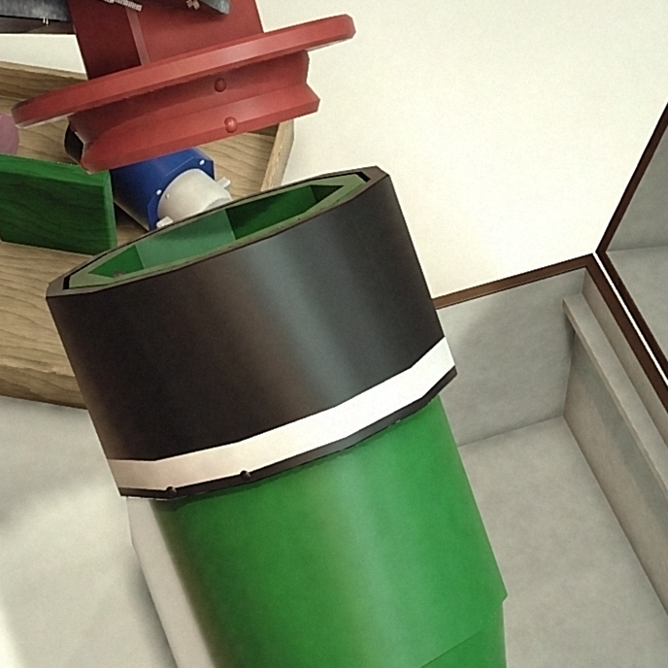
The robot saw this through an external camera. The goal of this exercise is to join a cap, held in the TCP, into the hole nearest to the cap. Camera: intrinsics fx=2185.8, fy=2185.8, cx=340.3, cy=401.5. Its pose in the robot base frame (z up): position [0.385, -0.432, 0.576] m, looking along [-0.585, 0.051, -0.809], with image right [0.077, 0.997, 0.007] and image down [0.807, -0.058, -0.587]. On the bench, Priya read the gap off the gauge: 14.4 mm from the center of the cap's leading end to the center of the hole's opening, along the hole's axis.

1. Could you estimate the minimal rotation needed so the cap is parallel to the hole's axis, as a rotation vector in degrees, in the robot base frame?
[2, 4, 4]
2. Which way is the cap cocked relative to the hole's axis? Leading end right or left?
left
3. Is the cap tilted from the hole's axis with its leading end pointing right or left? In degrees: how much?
4 degrees left
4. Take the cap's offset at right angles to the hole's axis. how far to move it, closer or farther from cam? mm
farther, 2.3 mm
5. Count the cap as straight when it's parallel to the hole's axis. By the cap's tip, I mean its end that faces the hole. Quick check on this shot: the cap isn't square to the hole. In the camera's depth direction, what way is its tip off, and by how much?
Toward the camera, 4°
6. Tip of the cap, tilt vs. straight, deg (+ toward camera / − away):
4°
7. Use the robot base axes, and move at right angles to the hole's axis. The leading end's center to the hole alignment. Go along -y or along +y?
-y
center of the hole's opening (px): [215, 229]
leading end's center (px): [203, 142]
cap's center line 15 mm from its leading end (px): [178, 53]
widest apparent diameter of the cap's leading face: 247 px
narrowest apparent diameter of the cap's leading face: 3 px
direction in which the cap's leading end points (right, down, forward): [0.26, 0.95, 0.14]
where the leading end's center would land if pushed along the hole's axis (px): [233, 224]
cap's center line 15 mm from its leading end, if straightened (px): [172, 55]
